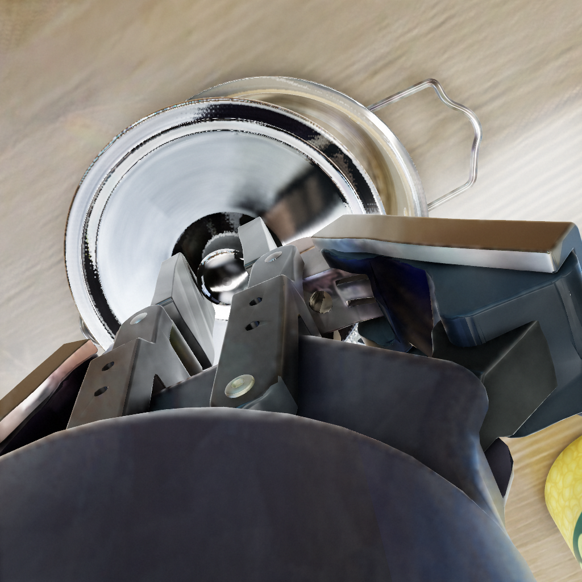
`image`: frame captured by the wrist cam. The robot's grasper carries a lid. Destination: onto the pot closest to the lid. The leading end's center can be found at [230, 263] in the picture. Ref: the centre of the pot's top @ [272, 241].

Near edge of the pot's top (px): [294, 76]
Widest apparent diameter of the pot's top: 317 px
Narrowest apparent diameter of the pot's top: 300 px
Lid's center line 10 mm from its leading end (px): [228, 275]
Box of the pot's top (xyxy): [114, 76, 429, 379]
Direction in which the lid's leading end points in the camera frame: [-0.03, -0.38, 0.92]
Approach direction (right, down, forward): [-0.02, -0.37, 0.93]
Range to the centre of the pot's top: 19.9 cm
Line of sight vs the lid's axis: 20°
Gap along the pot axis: 6.7 mm
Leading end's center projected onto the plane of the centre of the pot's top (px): [231, 256]
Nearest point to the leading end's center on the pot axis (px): [272, 248]
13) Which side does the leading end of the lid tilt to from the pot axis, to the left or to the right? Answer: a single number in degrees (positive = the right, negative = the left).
-1
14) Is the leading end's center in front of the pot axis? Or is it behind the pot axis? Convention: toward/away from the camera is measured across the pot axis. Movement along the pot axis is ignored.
Behind
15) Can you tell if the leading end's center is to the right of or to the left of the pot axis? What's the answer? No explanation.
Left
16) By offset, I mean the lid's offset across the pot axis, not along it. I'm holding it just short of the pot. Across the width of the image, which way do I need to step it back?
To the right.
